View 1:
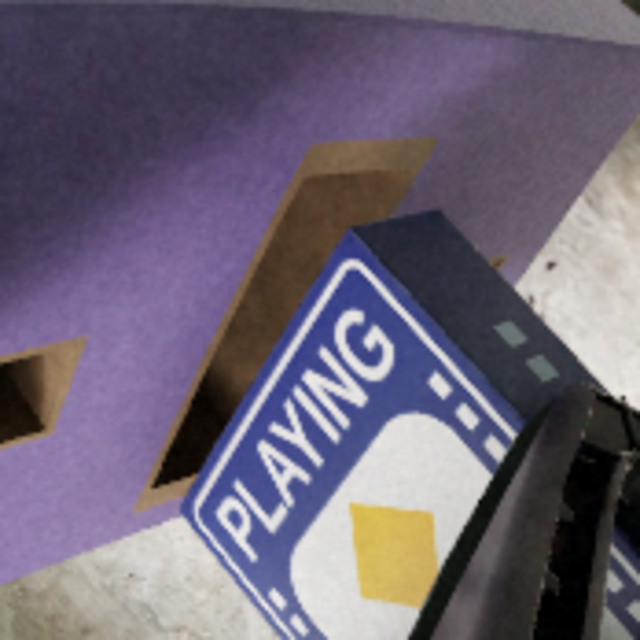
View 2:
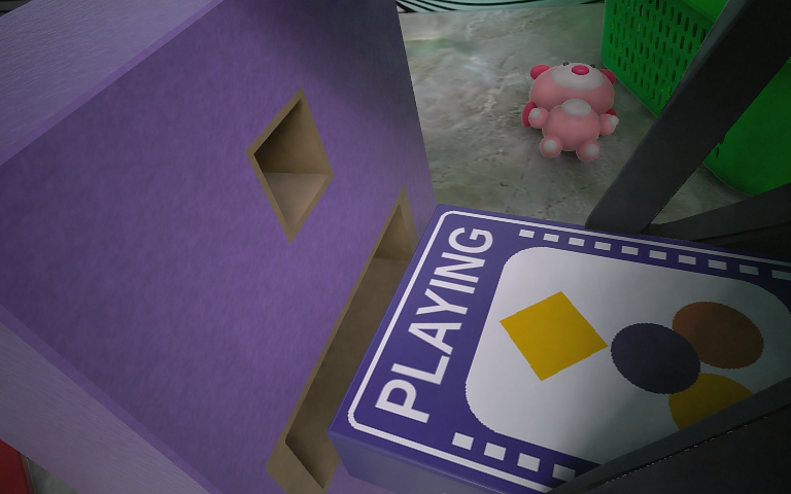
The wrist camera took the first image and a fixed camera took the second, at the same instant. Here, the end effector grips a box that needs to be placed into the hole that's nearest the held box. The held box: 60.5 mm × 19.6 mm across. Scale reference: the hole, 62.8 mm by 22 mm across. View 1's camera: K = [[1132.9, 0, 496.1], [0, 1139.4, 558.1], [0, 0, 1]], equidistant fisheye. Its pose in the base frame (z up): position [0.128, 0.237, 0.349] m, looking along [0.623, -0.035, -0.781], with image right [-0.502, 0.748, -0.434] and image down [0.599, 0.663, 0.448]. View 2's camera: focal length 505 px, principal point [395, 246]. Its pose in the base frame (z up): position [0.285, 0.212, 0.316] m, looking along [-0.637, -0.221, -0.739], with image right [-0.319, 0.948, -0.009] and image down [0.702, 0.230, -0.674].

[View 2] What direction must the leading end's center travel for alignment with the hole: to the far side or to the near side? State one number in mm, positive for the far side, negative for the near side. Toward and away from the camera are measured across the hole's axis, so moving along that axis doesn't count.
+0.7

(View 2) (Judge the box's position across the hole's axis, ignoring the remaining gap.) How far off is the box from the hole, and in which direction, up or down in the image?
2.4 mm up

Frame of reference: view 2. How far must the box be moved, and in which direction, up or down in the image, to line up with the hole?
2.4 mm down

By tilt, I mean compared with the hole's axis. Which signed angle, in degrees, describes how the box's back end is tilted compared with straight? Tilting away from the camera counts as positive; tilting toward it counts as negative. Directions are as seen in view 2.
+1.7°

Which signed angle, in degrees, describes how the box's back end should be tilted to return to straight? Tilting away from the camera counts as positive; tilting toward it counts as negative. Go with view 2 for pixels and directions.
-1.7°

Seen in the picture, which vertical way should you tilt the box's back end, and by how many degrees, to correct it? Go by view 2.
Up, 5.0°

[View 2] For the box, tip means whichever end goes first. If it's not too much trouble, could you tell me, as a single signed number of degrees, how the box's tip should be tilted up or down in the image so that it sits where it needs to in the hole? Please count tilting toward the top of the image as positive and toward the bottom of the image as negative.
-5.0°
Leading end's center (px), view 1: [295, 366]
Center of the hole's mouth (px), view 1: [271, 337]
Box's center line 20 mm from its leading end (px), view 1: [381, 467]
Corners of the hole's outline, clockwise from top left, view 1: [304, 176], [413, 168], [248, 456], [150, 490]
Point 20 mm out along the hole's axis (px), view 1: [350, 431]
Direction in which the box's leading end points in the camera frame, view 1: [-0.65, -0.75, 0.11]
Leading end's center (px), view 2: [397, 324]
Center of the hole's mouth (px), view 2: [365, 330]
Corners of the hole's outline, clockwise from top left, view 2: [399, 202], [415, 263], [323, 490], [283, 441]
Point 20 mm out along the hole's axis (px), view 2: [451, 344]
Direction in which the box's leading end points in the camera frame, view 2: [-0.92, -0.17, 0.36]
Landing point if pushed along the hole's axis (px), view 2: [365, 319]
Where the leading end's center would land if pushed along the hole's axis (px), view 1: [265, 331]

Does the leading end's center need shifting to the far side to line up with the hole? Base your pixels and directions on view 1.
Yes
